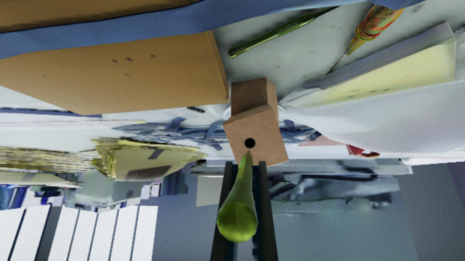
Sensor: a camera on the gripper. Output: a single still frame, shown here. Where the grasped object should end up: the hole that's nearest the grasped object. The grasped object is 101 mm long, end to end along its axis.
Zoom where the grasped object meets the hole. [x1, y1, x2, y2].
[200, 120, 300, 220]
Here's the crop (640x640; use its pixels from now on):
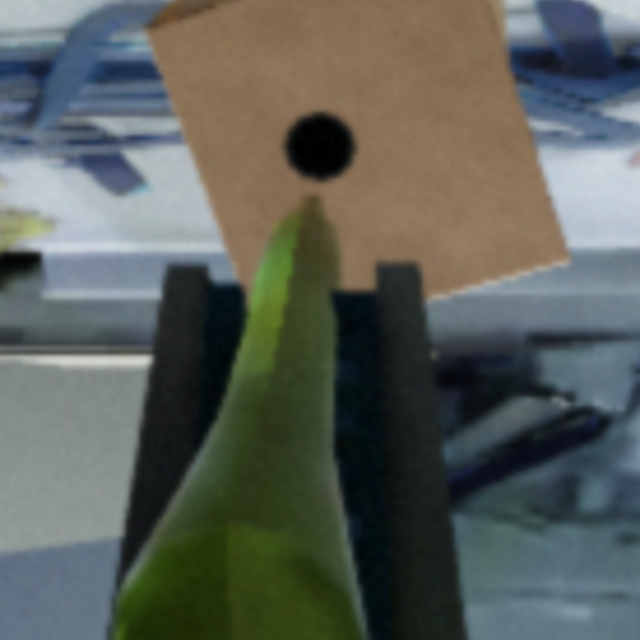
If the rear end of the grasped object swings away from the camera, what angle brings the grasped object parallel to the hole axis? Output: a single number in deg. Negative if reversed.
10
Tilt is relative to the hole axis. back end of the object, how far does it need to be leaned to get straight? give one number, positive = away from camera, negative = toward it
+10°
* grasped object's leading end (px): [311, 205]
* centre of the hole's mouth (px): [319, 147]
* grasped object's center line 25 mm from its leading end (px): [305, 246]
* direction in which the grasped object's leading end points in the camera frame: [0.13, -0.05, 0.99]
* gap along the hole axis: 25.8 mm
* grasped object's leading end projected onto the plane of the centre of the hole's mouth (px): [318, 147]
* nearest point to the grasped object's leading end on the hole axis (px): [313, 204]
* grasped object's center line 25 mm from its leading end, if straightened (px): [302, 285]
